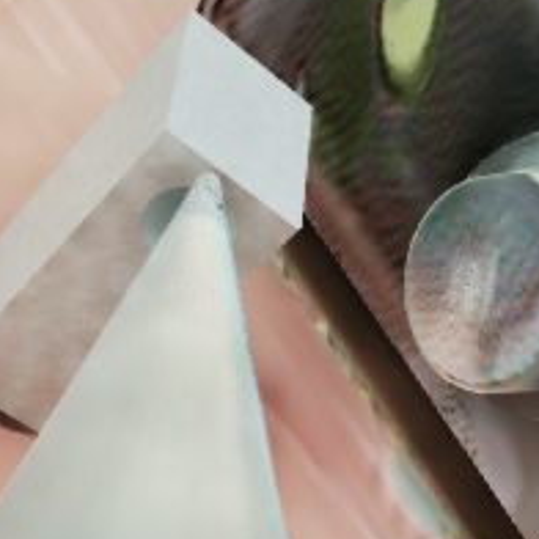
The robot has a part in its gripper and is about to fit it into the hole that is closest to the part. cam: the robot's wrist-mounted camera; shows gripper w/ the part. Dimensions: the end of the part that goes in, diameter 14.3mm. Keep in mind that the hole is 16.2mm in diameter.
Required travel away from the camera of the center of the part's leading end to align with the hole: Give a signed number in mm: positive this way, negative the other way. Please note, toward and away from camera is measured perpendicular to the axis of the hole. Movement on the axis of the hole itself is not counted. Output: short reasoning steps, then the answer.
Leading end at [209, 176], hole at [188, 228]
Gap along the axis ≈ 0.5 mm
Pushed straight in, it lands at [209, 175]
Its miss has a component of 56.2 px toward the camera
Scale that way ≈ 5.13 px/mm
Offset = 56.2 / 5.13 = 11.0 mm
Answer: +11.0
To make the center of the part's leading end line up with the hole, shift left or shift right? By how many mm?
left, 2.0 mm
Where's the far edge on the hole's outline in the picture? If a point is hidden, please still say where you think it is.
[181, 266]
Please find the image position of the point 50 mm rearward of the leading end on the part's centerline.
[169, 390]
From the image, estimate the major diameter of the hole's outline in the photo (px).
96 px
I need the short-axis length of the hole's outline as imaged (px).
79 px
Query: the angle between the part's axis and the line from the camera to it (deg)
35°
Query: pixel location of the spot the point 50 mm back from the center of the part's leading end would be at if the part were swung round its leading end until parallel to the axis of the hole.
[173, 389]
